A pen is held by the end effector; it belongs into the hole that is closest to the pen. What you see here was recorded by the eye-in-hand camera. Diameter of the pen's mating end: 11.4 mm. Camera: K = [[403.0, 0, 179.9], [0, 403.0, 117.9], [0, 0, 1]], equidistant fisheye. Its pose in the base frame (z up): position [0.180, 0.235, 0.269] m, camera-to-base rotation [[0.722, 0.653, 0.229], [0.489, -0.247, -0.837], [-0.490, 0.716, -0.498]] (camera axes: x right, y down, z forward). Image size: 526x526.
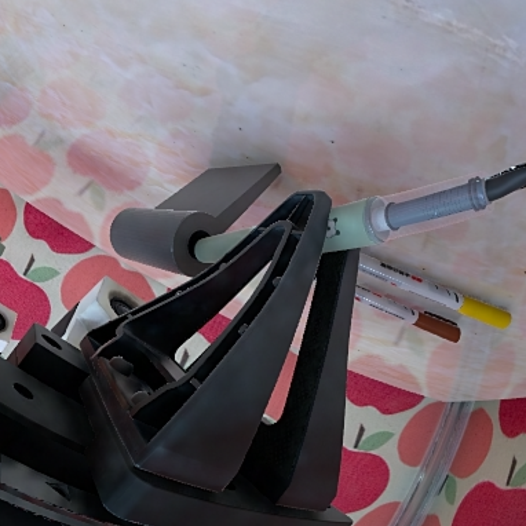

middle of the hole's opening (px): (200, 245)
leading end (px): (203, 250)
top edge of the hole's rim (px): (202, 230)
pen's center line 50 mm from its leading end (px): (293, 237)
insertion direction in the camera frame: [-0.59, 0.15, 0.79]
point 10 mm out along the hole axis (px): (216, 247)
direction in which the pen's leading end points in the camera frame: [-0.49, 0.34, 0.80]
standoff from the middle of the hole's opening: 2.7 mm
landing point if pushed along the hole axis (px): (199, 250)
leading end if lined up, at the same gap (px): (204, 245)

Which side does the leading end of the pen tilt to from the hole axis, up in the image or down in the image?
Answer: down

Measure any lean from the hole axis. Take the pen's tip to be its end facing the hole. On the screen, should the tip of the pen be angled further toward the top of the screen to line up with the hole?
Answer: Yes

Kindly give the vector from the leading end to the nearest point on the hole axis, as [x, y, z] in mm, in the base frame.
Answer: [-0.8, 0.1, -1.9]

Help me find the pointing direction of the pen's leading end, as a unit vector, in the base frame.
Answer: [0.06, -1.00, 0.08]

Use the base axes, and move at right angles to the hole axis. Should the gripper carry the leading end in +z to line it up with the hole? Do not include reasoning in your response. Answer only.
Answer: no

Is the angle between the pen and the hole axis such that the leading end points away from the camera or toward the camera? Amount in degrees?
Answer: away, 9°

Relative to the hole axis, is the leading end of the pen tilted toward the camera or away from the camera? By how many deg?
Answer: away, 9°
